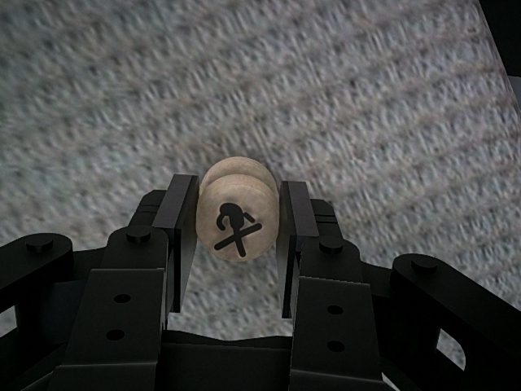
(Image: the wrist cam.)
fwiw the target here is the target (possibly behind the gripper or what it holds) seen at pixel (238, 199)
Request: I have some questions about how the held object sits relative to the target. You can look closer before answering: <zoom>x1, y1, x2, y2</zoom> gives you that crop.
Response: <zoom>150, 130, 320, 300</zoom>
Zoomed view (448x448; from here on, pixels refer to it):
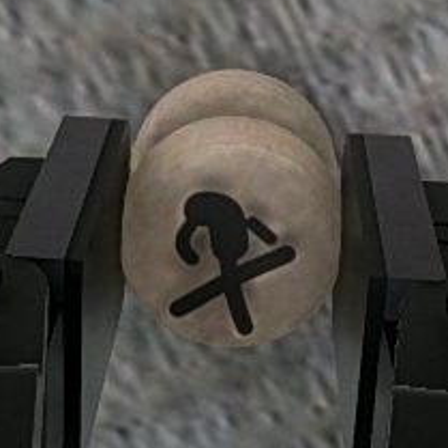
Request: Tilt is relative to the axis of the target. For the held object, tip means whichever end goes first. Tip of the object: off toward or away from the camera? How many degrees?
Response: Toward, 7°
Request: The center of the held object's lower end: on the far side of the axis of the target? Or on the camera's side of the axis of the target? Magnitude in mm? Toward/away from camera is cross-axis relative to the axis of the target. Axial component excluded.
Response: Far side, 0.3 mm
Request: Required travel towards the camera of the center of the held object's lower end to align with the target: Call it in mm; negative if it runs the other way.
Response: 0.3
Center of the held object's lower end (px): [233, 211]
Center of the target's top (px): [232, 184]
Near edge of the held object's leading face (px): [241, 112]
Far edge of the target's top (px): [225, 278]
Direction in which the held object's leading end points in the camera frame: [-0.01, -0.38, 0.92]
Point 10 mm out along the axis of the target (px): [230, 207]
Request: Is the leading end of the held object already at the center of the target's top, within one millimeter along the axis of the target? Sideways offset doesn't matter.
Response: No
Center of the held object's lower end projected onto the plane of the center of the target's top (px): [235, 187]
